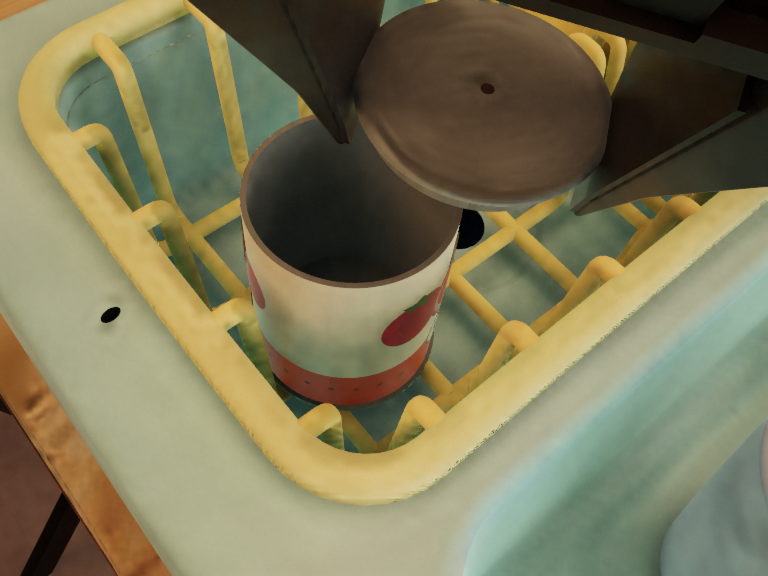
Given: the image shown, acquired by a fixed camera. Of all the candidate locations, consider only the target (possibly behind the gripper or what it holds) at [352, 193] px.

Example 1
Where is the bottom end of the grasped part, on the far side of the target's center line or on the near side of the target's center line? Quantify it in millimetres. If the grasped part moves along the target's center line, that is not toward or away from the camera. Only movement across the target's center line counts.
far side, 6 mm
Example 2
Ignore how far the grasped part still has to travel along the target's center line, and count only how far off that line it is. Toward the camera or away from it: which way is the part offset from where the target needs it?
Away
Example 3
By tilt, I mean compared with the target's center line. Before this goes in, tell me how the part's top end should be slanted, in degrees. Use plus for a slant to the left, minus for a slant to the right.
+4°
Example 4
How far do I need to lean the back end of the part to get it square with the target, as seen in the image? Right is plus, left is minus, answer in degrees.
-4°
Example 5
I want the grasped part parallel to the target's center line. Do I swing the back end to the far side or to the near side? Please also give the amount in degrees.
far side, 1°
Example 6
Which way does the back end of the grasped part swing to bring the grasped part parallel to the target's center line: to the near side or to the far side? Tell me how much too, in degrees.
far side, 1°
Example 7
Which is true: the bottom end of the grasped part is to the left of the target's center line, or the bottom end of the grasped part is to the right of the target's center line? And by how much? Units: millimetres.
right, 21 mm
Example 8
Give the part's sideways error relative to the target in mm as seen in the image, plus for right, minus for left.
+21 mm
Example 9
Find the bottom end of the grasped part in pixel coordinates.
(477, 118)
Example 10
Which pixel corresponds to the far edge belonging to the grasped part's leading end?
(484, 38)
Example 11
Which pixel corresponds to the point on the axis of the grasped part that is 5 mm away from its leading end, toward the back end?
(483, 99)
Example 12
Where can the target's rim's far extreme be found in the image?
(366, 115)
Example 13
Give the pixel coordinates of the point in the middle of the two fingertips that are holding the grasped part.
(461, 146)
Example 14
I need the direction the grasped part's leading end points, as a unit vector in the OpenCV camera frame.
[-0.12, 0.48, 0.87]
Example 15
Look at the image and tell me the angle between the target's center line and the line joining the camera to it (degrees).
38°
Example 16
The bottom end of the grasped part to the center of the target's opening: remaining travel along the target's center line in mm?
20 mm
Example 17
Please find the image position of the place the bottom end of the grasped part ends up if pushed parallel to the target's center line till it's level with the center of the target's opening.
(461, 185)
